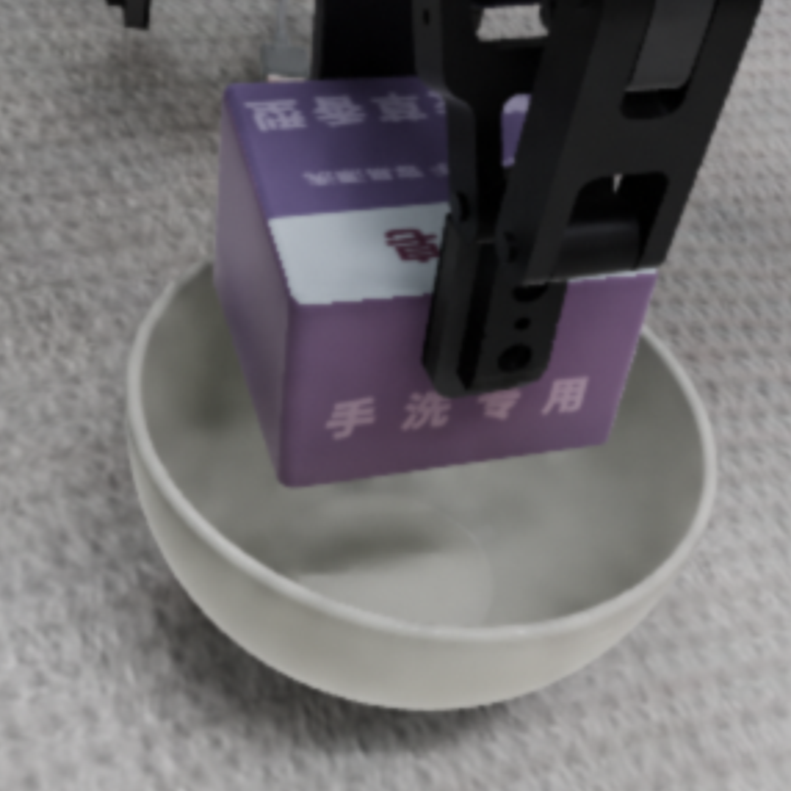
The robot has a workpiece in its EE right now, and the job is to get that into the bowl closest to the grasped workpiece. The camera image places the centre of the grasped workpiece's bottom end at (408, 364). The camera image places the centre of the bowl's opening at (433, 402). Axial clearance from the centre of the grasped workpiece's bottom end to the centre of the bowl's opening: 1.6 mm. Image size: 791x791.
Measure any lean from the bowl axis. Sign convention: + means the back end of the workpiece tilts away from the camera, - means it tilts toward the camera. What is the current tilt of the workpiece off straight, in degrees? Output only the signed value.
-2

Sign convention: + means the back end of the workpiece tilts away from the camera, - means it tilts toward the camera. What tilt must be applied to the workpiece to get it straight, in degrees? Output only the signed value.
+2

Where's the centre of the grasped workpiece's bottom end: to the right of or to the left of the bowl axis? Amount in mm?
7 mm left

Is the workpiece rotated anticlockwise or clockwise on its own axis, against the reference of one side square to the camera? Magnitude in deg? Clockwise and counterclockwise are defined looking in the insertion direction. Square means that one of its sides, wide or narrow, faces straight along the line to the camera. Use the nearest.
29° anticlockwise

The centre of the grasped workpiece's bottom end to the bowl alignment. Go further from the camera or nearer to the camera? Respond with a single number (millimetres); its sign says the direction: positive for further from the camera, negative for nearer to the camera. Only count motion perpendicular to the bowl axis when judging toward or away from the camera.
-7

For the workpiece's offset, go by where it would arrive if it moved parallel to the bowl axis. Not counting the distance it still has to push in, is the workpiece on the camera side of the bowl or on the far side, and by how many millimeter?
On the far side, 7 mm.

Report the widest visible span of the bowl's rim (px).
577

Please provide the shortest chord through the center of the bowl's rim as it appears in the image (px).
384

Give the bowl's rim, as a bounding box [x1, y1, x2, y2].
[141, 222, 705, 622]

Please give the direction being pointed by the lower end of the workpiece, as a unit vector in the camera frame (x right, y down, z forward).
[-0.25, 0.67, 0.70]

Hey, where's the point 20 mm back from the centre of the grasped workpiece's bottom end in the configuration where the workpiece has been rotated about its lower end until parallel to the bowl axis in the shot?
(427, 289)

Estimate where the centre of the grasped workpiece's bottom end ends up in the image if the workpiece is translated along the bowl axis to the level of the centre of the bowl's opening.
(407, 370)
